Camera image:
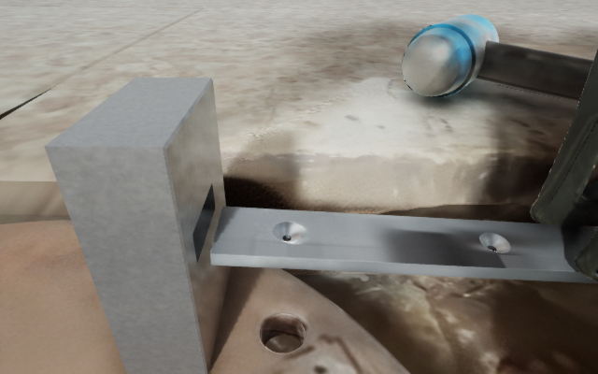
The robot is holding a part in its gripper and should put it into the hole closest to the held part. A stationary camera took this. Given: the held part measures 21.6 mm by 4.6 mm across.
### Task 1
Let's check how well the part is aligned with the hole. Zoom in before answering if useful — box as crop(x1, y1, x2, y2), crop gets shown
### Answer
crop(100, 54, 420, 374)
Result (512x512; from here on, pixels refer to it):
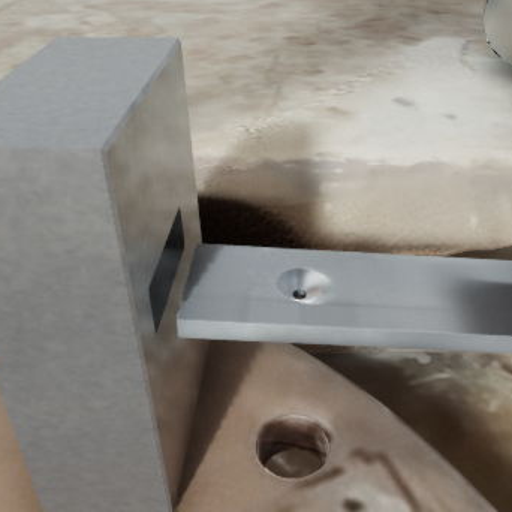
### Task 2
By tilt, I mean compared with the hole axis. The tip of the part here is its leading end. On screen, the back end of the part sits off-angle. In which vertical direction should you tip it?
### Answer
Up
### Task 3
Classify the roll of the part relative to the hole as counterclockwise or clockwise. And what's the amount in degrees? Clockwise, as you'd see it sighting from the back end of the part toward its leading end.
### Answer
Counterclockwise, 4 deg
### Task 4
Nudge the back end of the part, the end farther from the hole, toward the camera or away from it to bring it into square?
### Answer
Toward the camera
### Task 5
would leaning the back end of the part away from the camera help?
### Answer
no
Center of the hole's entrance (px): [168, 265]
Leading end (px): [186, 287]
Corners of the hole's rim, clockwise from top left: [179, 204], [184, 246], [155, 335], [148, 289]
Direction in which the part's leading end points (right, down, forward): [-1.00, -0.06, -0.04]
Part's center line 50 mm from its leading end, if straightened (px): [455, 288]
